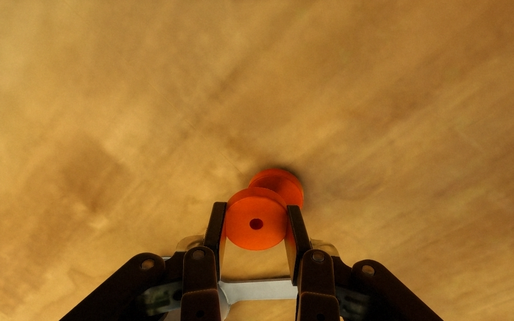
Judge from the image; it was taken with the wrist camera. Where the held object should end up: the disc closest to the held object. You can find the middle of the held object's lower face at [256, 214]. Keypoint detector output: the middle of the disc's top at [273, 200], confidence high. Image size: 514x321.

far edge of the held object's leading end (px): [250, 238]
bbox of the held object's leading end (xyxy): [224, 186, 288, 239]
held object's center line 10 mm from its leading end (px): [256, 225]
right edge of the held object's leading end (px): [287, 218]
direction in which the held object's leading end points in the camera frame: [-0.01, -0.42, 0.91]
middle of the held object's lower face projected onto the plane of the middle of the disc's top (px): [261, 196]
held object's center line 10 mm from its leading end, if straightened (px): [253, 224]
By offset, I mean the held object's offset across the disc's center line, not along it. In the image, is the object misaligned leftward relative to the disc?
Yes
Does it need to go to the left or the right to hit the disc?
right
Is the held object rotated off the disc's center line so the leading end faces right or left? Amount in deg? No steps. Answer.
left, 10°
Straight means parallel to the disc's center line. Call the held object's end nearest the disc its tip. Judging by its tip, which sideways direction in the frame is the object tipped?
Left
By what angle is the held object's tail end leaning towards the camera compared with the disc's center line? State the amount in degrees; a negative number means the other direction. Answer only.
2
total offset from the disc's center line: 8 mm
